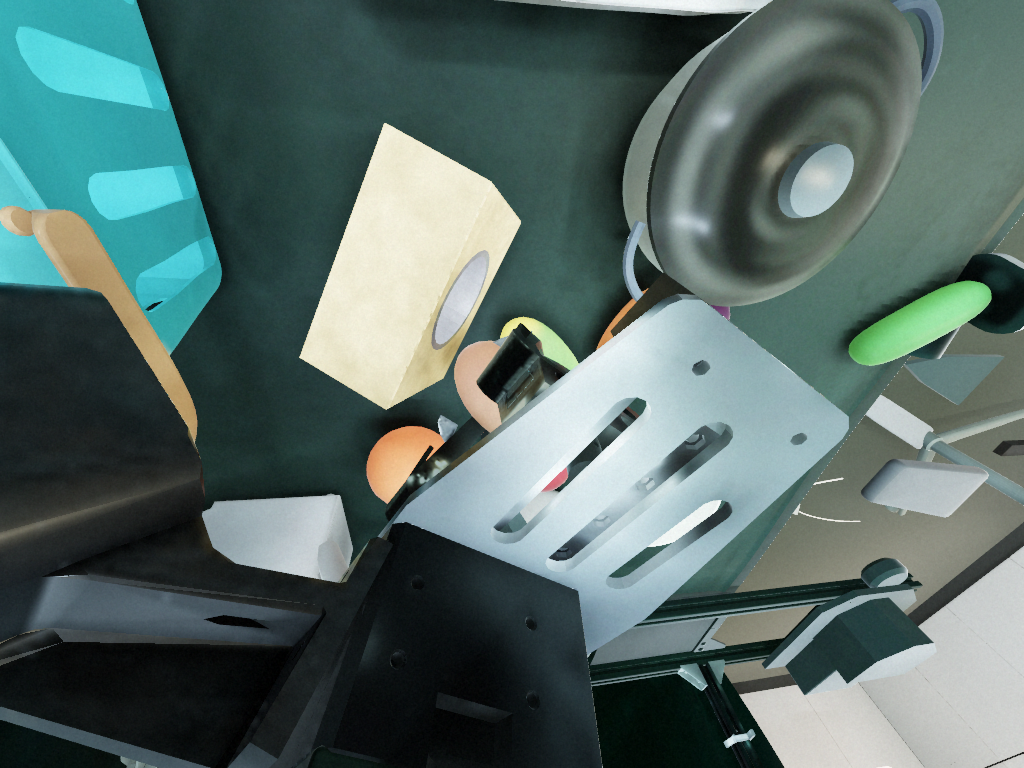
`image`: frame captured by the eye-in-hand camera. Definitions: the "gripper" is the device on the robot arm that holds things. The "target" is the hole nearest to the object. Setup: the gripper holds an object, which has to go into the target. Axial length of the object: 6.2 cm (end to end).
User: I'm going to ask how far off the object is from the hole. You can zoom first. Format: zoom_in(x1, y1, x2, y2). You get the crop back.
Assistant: zoom_in(320, 260, 610, 550)
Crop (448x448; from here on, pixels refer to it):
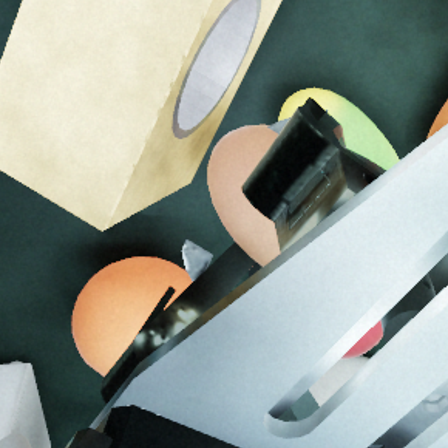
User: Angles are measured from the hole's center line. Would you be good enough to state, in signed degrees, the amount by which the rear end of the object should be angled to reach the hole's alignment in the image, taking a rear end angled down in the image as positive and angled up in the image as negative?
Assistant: -10°
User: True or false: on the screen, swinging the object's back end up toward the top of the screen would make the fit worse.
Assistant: False
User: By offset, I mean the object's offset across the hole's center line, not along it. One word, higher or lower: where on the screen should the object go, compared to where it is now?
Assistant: higher
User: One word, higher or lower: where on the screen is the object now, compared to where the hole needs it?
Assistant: lower
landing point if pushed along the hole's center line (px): [193, 126]
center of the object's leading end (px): [219, 142]
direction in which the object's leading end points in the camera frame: [-0.75, -0.65, 0.11]
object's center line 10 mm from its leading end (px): [243, 163]
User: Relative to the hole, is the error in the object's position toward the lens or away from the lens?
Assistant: Away from the lens
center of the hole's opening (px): [219, 65]
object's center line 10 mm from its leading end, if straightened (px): [247, 158]
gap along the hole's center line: 10 mm
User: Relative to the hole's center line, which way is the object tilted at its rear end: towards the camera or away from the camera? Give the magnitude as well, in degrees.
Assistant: towards, 4°
